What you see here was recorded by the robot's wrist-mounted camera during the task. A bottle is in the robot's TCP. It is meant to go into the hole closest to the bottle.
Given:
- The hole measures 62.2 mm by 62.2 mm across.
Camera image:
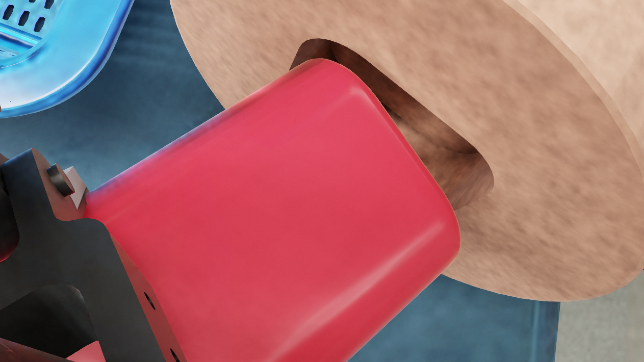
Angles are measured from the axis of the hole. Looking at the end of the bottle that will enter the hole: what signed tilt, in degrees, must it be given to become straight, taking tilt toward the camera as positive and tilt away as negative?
7°
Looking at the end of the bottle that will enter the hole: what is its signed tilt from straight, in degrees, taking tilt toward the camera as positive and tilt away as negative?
-7°
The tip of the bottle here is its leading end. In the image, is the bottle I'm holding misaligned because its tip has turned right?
Yes
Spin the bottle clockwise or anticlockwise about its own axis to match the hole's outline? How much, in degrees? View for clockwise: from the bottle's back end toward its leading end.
6° anticlockwise
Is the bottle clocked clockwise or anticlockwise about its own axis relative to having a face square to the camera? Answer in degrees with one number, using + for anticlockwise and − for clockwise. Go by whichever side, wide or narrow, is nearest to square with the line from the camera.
-4
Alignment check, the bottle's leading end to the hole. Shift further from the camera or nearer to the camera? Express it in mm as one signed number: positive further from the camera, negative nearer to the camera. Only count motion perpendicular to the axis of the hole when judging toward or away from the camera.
3.6
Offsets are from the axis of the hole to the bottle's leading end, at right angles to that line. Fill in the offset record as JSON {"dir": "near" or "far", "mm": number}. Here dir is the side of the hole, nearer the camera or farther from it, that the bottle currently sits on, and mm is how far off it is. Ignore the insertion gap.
{"dir": "near", "mm": 3.6}
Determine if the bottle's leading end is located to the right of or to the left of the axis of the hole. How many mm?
1.9 mm right
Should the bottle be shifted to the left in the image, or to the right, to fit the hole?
It should be shifted to the left.
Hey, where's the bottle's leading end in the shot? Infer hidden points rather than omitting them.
(359, 171)
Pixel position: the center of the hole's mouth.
(373, 141)
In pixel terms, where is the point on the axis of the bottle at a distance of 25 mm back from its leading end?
(290, 223)
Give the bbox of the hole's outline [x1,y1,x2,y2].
[270, 17, 518, 228]
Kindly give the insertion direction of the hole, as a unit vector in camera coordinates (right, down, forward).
[0.57, -0.74, 0.35]
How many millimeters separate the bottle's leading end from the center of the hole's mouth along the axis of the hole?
11.8 mm
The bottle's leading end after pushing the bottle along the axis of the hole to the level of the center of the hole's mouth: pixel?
(382, 140)
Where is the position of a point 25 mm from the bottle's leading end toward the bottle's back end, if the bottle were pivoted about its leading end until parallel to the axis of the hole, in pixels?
(306, 243)
